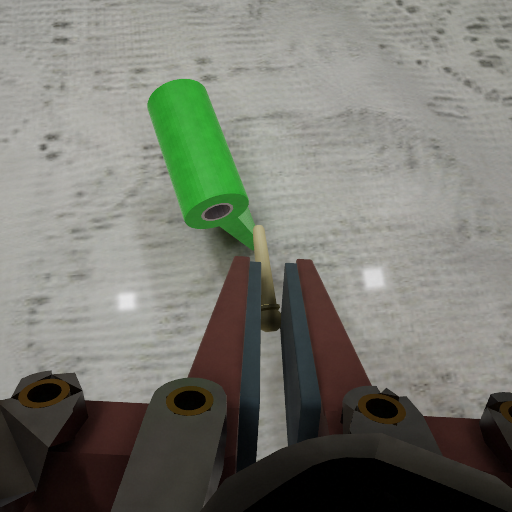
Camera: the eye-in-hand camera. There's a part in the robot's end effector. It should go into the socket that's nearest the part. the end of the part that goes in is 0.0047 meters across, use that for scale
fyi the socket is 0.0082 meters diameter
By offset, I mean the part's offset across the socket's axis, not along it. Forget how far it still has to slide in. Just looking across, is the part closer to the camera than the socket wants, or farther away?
closer
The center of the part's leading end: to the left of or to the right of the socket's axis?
right
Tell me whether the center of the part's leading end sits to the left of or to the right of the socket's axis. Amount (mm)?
right, 10 mm
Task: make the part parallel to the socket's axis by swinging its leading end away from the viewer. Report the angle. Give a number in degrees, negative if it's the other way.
6.4
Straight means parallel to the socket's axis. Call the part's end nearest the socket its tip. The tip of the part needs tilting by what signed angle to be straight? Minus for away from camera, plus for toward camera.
-6.4°
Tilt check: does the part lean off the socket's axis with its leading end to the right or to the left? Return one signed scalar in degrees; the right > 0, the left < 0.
13.3
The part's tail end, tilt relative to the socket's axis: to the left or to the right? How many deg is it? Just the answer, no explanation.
left, 13.3°
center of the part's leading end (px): (258, 226)
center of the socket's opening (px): (217, 212)
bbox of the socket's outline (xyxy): [204, 204, 230, 219]
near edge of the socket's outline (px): (214, 206)
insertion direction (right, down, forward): [-0.33, -0.88, 0.34]
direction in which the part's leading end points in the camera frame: [-0.12, -0.97, 0.23]
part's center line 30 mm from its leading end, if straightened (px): (295, 323)
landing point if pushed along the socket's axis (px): (246, 195)
